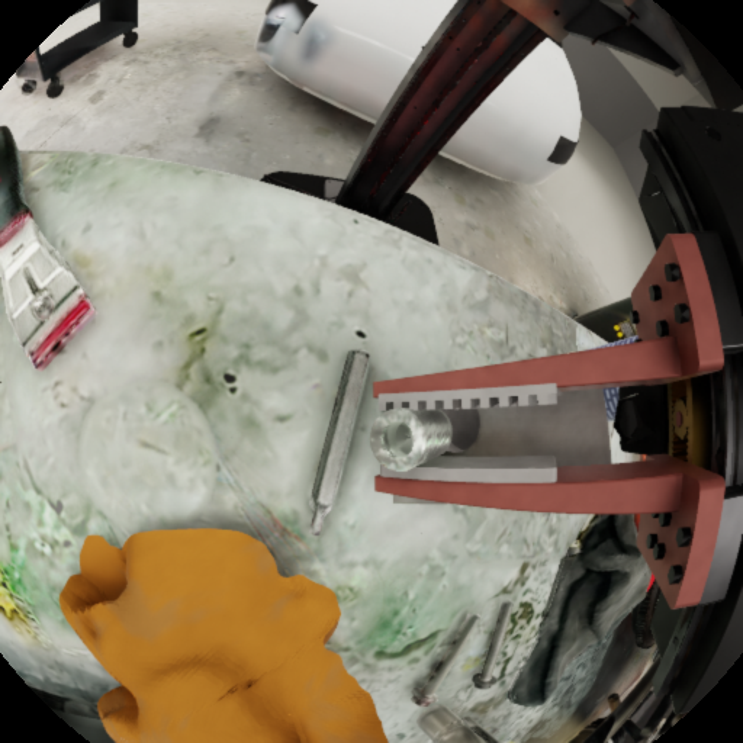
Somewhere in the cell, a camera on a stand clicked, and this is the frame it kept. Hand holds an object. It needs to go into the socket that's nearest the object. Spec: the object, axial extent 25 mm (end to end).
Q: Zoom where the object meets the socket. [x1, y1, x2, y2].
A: [360, 330, 550, 520]
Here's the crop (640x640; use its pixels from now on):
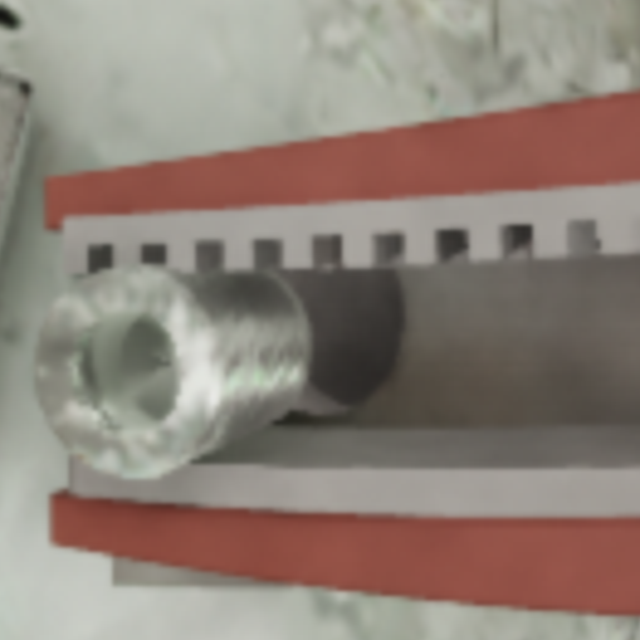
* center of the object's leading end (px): (242, 346)
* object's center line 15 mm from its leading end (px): (181, 361)
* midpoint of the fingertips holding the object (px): (118, 354)
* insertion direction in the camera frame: [0.57, 0.19, 0.80]
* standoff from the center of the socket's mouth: 0.012 m
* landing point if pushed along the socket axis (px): (294, 349)

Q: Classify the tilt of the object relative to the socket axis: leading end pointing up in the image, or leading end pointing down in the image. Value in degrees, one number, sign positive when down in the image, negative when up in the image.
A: -5

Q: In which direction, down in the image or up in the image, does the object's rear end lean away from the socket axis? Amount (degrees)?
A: 5° down

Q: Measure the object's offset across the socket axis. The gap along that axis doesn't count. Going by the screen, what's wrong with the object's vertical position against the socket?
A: It's low

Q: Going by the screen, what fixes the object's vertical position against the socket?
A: Bring it higher

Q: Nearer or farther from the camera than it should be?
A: farther

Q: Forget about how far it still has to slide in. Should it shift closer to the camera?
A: Yes

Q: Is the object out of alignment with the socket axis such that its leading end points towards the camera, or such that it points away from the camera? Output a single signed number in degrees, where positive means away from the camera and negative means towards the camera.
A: 8
